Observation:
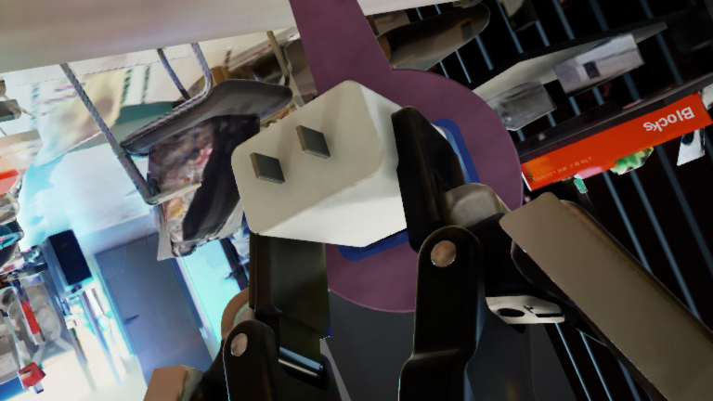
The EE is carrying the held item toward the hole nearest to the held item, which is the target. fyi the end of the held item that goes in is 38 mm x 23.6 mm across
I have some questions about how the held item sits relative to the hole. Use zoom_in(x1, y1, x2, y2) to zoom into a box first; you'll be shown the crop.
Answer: zoom_in(190, 0, 570, 380)
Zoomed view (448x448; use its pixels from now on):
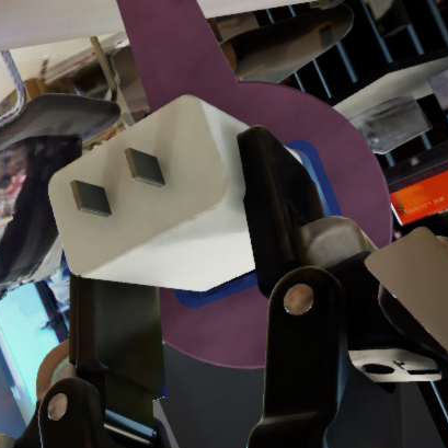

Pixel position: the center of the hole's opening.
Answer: [245, 225]

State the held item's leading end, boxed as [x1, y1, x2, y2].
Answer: [168, 145, 331, 298]

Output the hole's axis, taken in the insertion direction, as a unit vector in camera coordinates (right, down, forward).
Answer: [0.09, -0.01, 1.00]

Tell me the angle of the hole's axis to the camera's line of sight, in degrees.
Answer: 2°

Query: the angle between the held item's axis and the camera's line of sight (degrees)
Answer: 28°

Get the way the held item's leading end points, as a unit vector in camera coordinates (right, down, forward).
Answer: [0.50, 0.12, 0.86]

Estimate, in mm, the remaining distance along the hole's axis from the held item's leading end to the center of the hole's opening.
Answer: Unclear from nearly end-on: about 2 to 23 mm. A look from the side would help.

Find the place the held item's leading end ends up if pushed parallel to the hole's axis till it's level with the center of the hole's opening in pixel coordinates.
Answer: [246, 223]

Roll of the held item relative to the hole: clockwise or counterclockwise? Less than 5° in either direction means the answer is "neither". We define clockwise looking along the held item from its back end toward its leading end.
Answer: neither

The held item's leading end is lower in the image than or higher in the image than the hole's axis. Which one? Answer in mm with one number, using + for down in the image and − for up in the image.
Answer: 0

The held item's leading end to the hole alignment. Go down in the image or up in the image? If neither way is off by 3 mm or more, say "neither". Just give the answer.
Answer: neither

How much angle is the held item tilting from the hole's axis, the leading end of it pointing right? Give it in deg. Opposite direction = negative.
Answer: 24

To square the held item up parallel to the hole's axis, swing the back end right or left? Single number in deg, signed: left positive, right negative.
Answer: -24

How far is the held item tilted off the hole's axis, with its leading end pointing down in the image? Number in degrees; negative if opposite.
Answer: 8

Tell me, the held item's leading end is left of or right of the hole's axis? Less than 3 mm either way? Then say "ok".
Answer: ok

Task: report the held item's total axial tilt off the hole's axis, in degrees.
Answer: 26°
